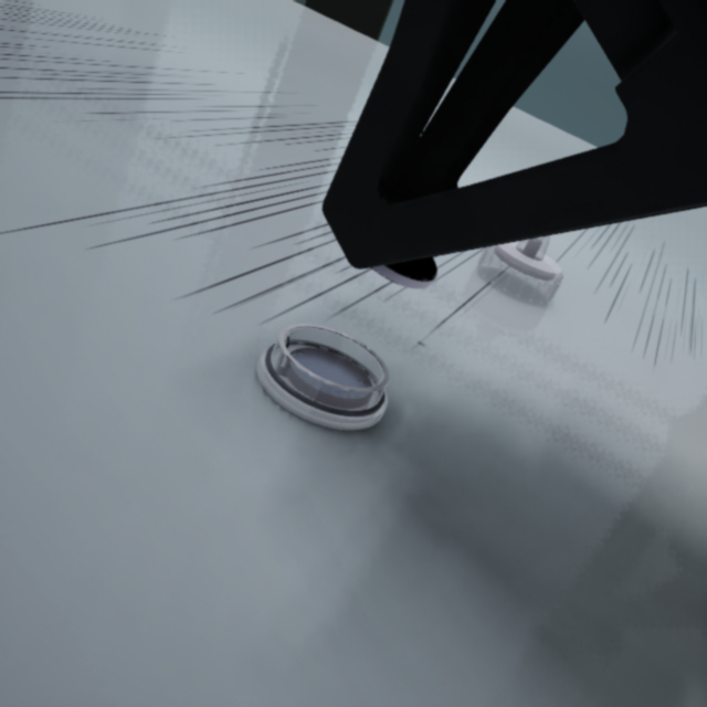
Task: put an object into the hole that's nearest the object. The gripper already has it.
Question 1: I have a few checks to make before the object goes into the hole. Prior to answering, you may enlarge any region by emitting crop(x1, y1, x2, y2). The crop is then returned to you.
crop(230, 200, 470, 440)
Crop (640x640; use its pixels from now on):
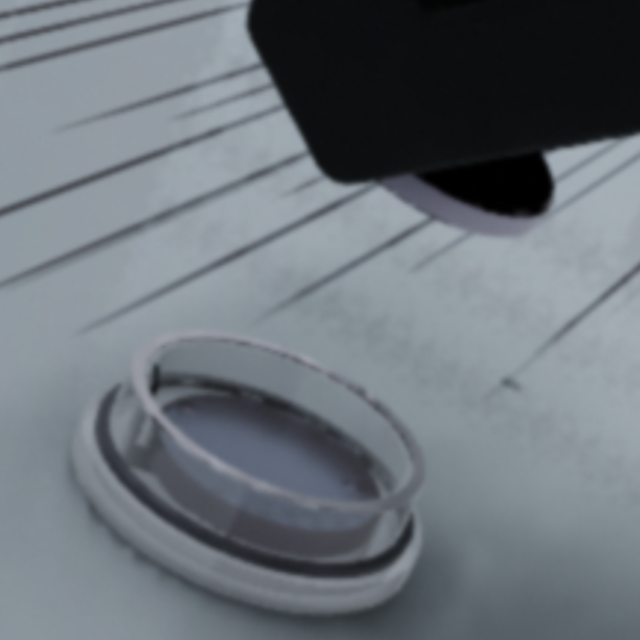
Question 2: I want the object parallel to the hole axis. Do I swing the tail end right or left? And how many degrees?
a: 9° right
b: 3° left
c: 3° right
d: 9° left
d
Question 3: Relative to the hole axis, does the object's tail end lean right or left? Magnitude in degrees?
9° right
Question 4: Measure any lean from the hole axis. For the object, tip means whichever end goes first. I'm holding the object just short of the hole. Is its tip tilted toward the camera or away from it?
Away from the camera.
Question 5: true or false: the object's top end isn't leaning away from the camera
true
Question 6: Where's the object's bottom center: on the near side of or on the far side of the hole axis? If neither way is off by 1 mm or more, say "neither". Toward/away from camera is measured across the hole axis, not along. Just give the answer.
neither
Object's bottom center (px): x=422, y=156
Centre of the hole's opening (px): x=280, y=416
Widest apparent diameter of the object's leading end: 265 px
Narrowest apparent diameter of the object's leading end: 107 px
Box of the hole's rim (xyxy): [152, 340, 409, 498]
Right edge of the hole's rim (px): x=408, y=473
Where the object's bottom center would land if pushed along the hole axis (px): x=301, y=428
